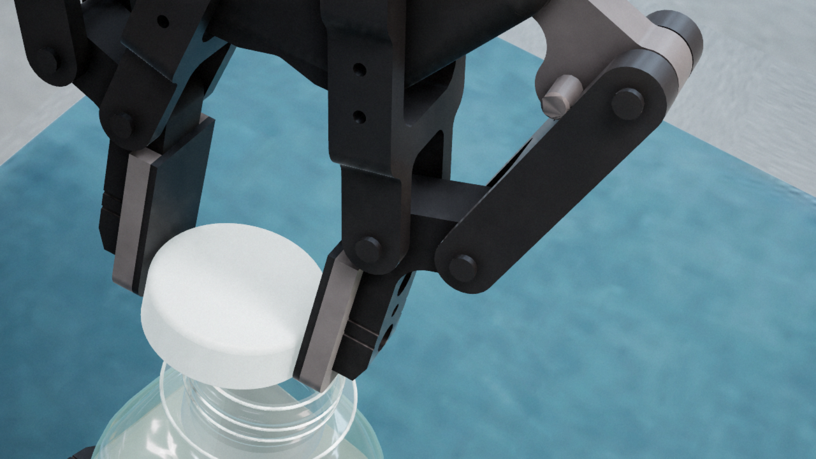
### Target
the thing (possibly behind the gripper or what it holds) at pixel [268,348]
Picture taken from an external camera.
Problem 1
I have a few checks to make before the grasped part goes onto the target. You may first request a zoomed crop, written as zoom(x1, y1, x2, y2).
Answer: zoom(60, 19, 500, 459)
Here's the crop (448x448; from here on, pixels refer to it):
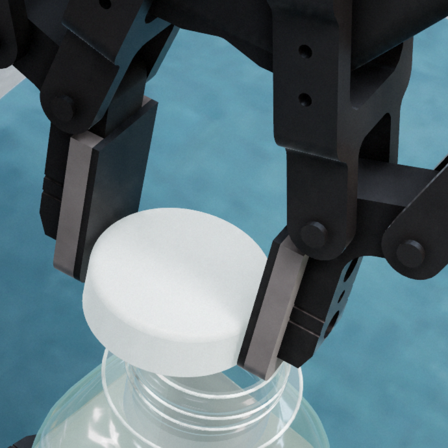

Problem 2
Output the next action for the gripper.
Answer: Tilt the grasped part's rear end 5° toward the camera, pivoting on its leading end. Shift the grasped part 8.9 mm right and 4.1 mm toward the camera. Then guide it straight on.

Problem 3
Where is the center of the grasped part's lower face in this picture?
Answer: (175, 307)

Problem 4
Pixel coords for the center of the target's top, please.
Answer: (212, 335)

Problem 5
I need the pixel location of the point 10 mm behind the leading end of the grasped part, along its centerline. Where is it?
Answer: (182, 274)

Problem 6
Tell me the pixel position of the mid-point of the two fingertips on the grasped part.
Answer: (185, 282)

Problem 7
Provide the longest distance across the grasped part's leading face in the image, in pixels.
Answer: 185

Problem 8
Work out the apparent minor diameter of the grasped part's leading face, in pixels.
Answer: 132

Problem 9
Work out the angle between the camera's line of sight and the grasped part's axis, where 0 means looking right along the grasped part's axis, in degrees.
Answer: 44

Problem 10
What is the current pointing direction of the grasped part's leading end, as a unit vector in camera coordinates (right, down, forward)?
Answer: [-0.24, 0.73, 0.64]

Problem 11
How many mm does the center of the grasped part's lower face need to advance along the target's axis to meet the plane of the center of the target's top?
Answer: 1.7 mm

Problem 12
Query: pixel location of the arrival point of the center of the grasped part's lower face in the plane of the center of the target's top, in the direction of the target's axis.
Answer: (174, 312)

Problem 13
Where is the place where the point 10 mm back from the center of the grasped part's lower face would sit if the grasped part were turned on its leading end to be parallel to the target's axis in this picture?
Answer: (181, 276)

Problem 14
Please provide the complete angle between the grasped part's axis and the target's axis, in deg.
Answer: 5
